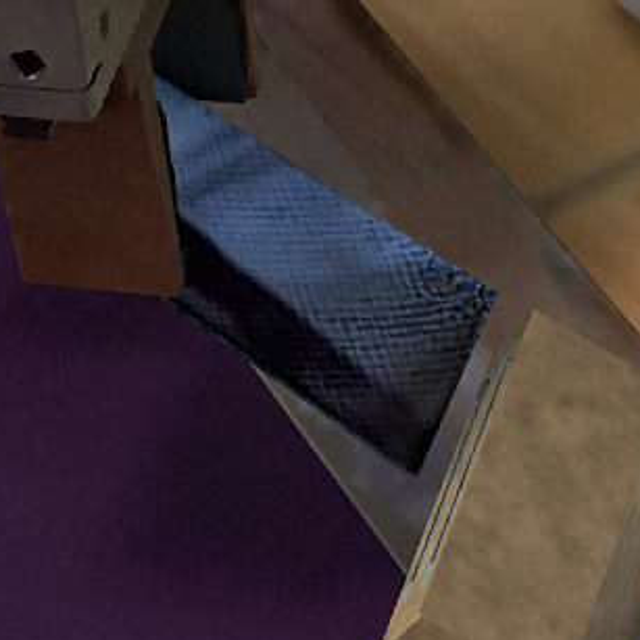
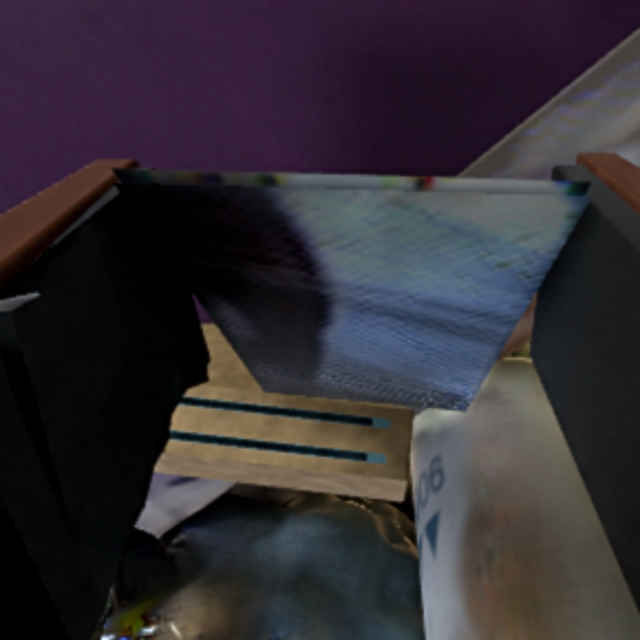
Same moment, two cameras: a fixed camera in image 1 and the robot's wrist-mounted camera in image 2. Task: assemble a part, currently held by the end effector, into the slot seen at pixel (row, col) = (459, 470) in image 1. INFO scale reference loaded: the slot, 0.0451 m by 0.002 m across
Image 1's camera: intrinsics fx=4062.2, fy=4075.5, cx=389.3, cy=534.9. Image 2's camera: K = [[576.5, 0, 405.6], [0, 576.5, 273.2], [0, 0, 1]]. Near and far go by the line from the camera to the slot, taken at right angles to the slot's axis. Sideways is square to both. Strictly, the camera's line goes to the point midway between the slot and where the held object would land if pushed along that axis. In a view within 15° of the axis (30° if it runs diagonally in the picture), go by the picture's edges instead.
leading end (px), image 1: (460, 386)
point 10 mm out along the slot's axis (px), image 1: (419, 430)
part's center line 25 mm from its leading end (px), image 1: (343, 308)
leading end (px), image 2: (365, 400)
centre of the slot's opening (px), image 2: (264, 445)
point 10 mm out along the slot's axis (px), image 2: (255, 433)
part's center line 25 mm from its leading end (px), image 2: (364, 371)
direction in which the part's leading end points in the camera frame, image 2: [-0.05, 0.41, 0.91]
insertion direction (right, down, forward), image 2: [-0.04, 0.50, 0.87]
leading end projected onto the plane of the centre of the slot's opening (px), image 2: (366, 405)
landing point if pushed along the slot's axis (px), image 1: (476, 396)
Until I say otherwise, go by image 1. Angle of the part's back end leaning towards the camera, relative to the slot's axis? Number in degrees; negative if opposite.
4
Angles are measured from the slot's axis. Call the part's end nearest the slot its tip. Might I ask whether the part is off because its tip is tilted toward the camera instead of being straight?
No
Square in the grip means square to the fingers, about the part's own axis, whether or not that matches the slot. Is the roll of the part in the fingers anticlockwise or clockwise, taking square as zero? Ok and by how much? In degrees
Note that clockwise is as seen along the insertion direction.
7° clockwise
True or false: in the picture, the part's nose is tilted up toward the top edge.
False
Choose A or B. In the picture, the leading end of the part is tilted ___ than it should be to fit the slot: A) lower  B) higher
A
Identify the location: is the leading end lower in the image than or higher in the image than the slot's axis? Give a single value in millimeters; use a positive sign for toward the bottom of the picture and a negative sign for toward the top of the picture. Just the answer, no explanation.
-9.9
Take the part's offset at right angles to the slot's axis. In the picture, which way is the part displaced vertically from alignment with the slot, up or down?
Up
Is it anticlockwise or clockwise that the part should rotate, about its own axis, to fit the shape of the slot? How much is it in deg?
2° clockwise
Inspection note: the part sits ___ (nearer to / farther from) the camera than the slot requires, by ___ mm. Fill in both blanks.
Farther from, 21.3 mm
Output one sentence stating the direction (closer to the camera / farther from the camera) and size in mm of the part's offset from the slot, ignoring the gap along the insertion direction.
The part is 21.3 mm farther from the camera.
